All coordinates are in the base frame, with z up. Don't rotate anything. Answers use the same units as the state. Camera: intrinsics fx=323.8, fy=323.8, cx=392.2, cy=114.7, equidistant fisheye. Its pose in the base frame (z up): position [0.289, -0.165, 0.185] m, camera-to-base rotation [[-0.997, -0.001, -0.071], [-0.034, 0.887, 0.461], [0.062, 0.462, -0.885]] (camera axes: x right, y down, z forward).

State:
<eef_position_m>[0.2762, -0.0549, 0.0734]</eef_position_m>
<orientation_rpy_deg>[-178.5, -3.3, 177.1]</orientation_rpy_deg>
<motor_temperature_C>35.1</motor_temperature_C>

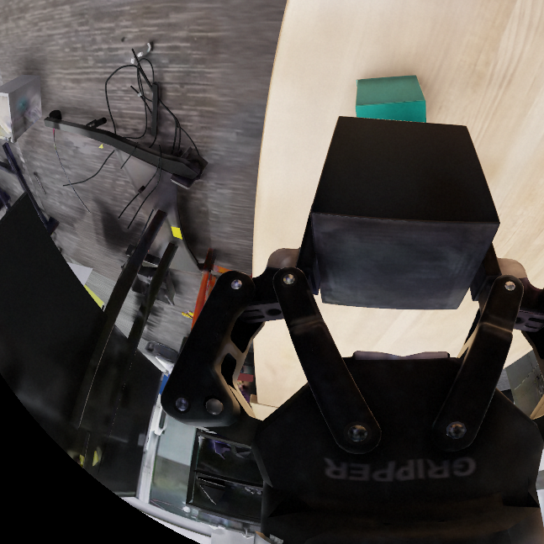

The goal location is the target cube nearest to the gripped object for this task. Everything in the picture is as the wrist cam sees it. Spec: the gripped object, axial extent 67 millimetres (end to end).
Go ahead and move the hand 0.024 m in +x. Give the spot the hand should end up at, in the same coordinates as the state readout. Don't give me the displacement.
[0.3002, -0.0549, 0.0734]
